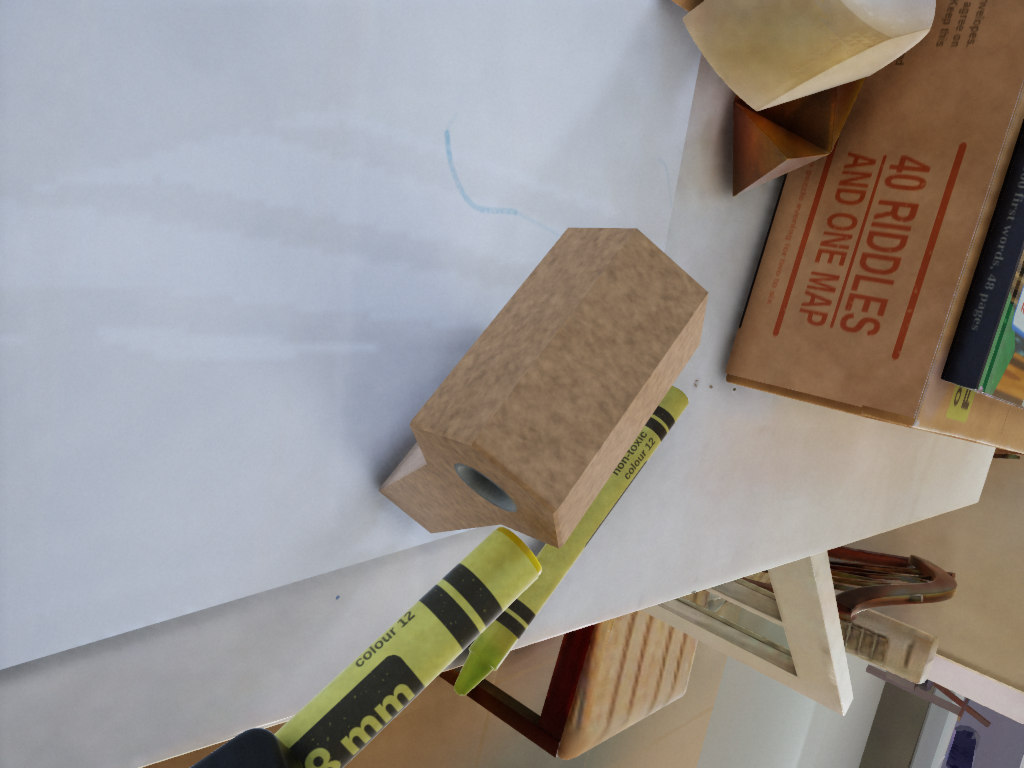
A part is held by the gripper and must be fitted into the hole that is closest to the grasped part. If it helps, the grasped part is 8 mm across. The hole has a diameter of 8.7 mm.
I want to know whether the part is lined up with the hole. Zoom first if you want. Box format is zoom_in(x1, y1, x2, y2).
zoom_in(310, 388, 690, 768)
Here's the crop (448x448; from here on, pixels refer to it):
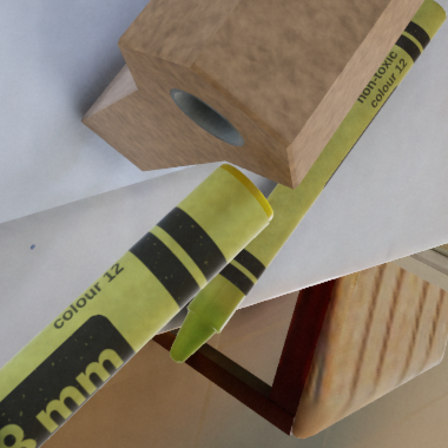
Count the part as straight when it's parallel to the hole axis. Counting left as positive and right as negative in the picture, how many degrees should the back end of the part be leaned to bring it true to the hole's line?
-11°
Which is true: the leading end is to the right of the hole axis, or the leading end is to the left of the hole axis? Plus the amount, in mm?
Right, 8.2 mm
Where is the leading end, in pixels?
[249, 189]
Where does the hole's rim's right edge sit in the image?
[238, 141]
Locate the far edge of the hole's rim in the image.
[202, 126]
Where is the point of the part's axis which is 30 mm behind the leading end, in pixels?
[28, 399]
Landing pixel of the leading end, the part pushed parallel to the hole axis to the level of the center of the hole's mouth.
[267, 162]
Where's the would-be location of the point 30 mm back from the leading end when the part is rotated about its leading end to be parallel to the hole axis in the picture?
[72, 441]
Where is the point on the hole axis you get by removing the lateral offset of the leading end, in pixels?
[187, 144]
